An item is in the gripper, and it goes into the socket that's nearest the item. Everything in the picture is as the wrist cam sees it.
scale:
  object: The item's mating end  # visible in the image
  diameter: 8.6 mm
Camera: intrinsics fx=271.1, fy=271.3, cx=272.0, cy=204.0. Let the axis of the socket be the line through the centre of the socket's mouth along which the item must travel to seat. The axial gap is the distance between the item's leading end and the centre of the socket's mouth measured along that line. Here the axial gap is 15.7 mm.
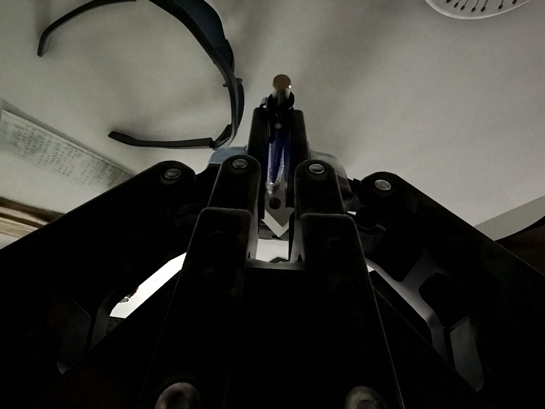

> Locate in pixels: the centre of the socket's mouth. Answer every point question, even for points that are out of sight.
[274, 203]
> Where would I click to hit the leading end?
[271, 197]
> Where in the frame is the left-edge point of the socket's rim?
[268, 202]
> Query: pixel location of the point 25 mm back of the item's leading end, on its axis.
[272, 188]
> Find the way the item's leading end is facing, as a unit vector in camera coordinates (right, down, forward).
[-0.03, 0.24, 0.97]
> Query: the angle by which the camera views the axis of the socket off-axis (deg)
19°
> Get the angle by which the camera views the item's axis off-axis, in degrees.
16°
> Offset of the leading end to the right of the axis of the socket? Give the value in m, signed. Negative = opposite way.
-0.004
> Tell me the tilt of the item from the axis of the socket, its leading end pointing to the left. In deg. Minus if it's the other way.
-1
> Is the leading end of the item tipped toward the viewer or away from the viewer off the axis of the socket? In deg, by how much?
away, 5°
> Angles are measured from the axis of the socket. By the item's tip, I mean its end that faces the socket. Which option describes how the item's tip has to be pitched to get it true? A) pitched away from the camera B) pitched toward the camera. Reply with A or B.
B
